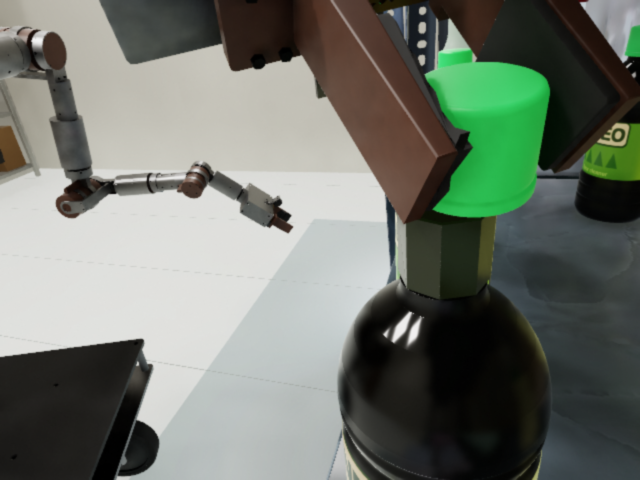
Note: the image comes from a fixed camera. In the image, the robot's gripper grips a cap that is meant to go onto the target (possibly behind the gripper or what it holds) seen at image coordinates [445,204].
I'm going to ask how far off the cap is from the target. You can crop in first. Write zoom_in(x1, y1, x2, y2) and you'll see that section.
zoom_in(330, 0, 600, 270)
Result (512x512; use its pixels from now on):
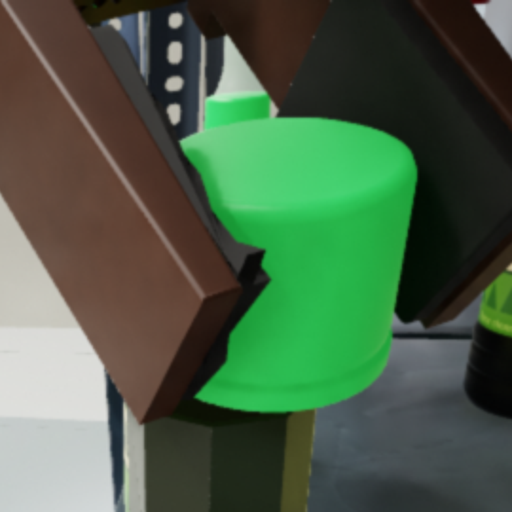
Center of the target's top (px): (219, 386)
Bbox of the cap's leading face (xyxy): [145, 288, 387, 413]
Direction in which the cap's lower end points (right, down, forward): [0.13, 0.77, 0.63]
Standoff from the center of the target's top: 6 mm
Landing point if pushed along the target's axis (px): (260, 385)
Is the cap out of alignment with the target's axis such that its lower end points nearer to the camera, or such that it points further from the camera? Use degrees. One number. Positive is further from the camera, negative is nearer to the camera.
12
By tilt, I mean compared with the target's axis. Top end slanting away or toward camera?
toward
